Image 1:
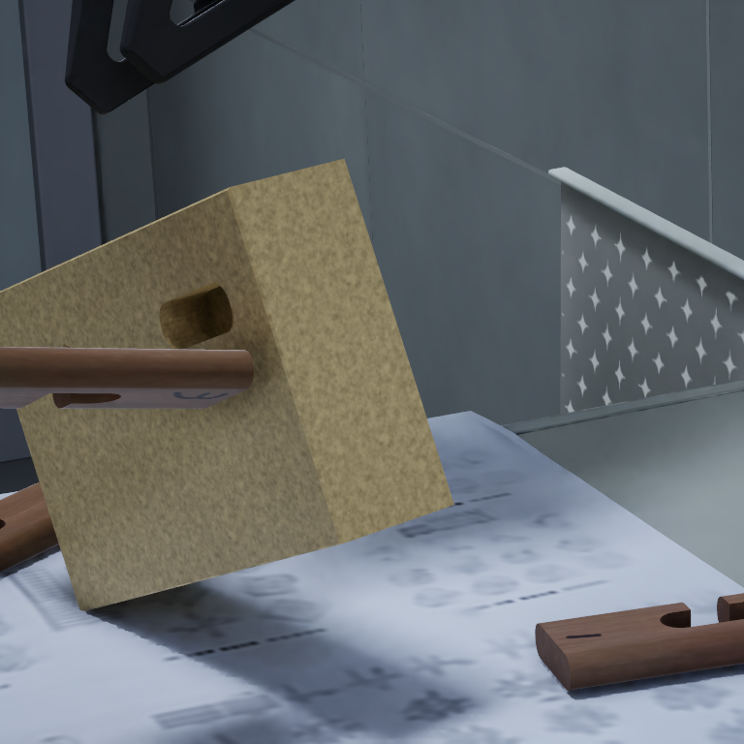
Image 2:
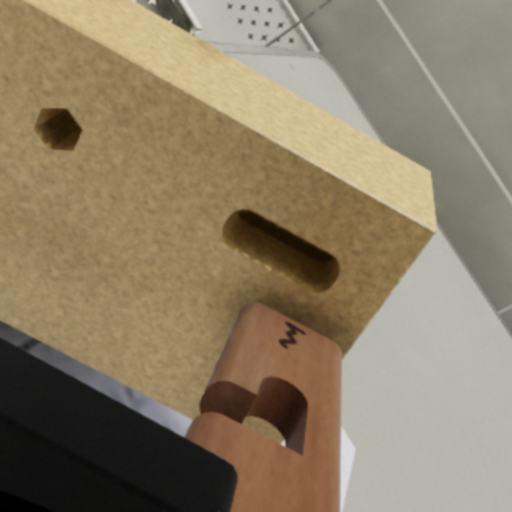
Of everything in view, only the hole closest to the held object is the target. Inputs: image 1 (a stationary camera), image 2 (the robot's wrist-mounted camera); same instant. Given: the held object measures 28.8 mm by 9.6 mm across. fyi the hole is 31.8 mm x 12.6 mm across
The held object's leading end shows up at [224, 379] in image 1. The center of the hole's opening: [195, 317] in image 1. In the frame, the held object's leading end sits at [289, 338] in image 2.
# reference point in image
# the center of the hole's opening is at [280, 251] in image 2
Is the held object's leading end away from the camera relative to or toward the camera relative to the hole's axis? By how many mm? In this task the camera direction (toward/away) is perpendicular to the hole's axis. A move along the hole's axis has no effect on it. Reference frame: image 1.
Toward, 13.6 mm
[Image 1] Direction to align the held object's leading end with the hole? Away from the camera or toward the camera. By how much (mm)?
Away, 13.6 mm
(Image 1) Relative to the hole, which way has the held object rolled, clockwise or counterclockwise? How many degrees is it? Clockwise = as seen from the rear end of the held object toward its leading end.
Counterclockwise, 2°
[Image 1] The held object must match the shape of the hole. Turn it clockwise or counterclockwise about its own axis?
Clockwise
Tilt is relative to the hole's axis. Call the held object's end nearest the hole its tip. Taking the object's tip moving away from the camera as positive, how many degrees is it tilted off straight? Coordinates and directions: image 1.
-4°
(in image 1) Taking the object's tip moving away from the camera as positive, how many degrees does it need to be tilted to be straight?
4°
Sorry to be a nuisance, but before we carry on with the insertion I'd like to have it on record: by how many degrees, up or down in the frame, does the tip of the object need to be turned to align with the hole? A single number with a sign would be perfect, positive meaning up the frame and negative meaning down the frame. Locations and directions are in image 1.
+15°
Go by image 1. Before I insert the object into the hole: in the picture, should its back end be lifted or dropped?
Dropped
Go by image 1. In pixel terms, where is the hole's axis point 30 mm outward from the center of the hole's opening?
[96, 345]
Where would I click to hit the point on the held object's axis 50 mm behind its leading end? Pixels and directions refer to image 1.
[37, 378]
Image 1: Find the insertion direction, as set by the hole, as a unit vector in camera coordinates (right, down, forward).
[0.76, -0.23, 0.60]
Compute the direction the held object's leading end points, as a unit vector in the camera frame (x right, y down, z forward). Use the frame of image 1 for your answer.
[0.84, 0.01, 0.54]
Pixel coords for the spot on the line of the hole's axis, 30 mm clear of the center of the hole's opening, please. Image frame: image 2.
[254, 328]
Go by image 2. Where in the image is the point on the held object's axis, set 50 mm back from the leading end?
[262, 465]
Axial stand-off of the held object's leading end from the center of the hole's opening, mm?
6.3 mm
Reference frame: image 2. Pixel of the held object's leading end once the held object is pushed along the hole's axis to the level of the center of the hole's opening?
[293, 322]
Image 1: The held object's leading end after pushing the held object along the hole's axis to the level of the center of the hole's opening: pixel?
[244, 373]
